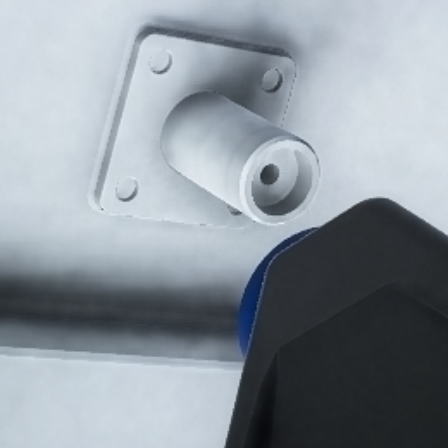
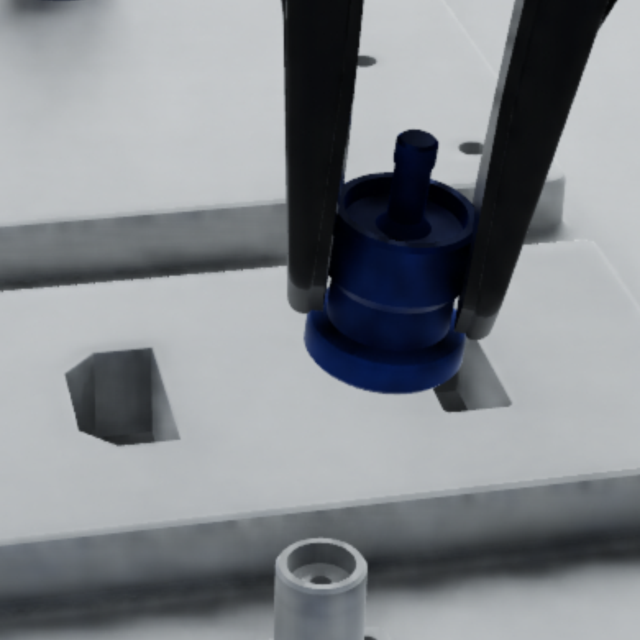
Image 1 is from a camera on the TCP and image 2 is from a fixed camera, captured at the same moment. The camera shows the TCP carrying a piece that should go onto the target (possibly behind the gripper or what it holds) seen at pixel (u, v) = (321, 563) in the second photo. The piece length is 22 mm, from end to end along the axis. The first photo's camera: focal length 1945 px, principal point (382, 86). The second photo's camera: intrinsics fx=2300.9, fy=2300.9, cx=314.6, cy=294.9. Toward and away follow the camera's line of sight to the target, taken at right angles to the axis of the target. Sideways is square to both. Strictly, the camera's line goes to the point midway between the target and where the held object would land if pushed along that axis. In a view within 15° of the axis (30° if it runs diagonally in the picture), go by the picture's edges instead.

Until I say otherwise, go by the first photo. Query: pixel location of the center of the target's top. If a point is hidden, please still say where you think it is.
(282, 182)

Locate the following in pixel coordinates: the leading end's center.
(315, 311)

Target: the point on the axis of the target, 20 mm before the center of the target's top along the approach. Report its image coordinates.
(410, 257)

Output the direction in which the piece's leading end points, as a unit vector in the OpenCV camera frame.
[-0.50, -0.18, 0.84]

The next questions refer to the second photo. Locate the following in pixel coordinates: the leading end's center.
(382, 350)

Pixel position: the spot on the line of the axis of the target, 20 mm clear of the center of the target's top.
(327, 374)

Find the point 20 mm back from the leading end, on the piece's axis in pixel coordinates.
(415, 154)

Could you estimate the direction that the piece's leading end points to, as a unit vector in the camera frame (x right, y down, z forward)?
[-0.12, 0.83, 0.54]

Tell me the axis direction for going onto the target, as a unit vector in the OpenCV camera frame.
[-0.02, 0.87, 0.50]

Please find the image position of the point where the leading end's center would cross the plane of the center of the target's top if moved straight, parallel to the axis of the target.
(375, 518)

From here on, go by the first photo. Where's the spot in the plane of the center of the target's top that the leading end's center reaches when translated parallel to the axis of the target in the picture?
(204, 236)

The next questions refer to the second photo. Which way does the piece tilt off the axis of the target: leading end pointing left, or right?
left

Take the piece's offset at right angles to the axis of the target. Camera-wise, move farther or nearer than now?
Nearer

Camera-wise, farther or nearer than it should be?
Farther

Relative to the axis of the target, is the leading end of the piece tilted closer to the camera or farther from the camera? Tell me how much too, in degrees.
farther, 3°

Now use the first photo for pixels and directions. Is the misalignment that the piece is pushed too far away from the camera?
No

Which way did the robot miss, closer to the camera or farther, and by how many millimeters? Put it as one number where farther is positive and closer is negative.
-4.0 mm
